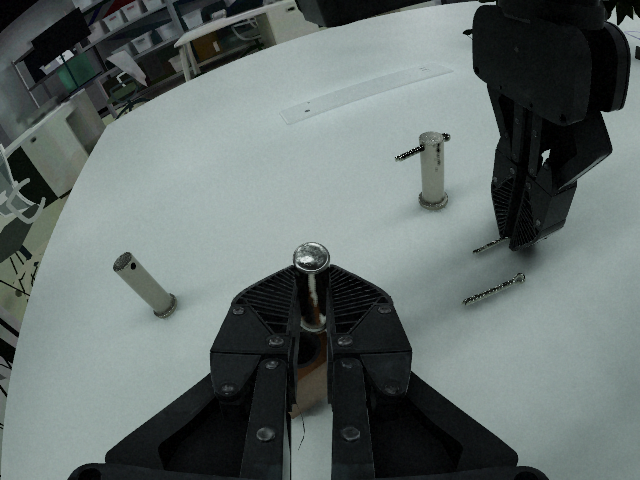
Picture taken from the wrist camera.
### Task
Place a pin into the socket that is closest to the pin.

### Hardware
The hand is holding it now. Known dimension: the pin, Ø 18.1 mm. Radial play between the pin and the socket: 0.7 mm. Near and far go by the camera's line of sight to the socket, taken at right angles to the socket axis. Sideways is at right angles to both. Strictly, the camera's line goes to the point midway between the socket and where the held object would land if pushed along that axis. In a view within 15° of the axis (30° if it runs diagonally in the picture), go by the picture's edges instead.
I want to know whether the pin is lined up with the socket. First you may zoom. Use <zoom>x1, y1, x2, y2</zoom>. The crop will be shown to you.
<zoom>210, 190, 410, 390</zoom>
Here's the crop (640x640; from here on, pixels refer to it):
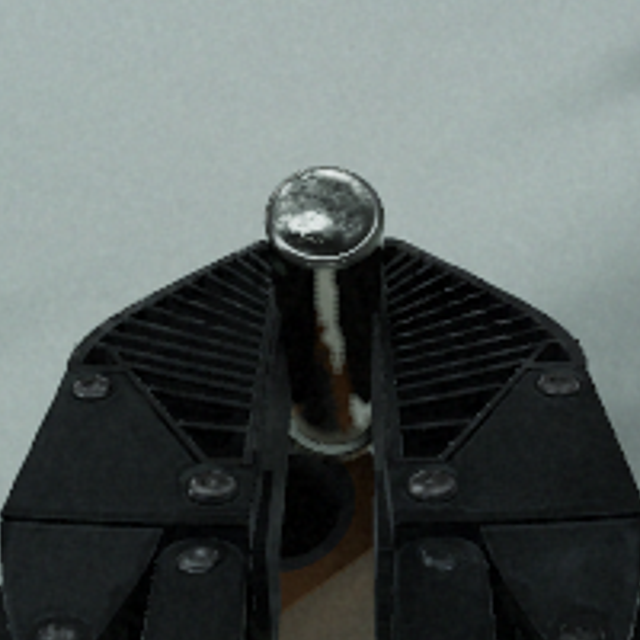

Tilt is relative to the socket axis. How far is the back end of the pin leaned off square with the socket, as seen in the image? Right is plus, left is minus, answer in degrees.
8°

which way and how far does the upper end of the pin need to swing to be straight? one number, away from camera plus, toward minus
+15°

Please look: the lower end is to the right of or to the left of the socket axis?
right

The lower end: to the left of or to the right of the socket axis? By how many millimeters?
right, 15.0 mm

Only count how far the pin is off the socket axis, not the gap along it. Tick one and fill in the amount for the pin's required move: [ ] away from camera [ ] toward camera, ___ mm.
Toward camera, 6.7 mm

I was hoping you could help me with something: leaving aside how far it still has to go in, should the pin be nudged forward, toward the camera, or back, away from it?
forward

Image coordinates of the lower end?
(333, 412)

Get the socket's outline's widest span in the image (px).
116 px

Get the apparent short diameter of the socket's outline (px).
100 px

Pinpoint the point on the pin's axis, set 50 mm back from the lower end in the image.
(326, 270)

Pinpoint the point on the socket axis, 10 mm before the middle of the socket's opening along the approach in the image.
(266, 480)

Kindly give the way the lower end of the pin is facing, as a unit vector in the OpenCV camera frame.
[0.00, 0.57, 0.83]

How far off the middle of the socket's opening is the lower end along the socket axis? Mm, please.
6.5 mm

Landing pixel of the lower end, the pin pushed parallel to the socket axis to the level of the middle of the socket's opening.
(342, 430)
